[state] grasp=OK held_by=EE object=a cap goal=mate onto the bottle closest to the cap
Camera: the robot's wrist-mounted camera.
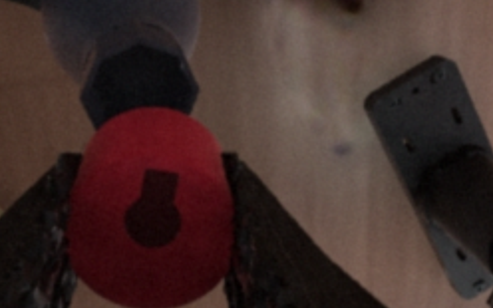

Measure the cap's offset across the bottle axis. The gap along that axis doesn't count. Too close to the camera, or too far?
Too far.
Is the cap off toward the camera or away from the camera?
away from the camera
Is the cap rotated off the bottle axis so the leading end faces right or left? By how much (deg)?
9° right
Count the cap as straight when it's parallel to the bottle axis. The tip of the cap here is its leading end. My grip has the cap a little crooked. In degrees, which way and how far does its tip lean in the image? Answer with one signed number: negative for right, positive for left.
-9°
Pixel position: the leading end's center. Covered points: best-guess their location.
(153,174)
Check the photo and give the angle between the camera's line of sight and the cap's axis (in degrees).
34
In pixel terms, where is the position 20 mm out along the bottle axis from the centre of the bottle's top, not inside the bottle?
(151,141)
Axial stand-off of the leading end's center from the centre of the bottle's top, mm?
4.6 mm
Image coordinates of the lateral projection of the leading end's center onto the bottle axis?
(143,104)
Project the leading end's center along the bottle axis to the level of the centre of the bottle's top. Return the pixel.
(151,162)
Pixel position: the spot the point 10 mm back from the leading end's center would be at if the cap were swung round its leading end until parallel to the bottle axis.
(159,203)
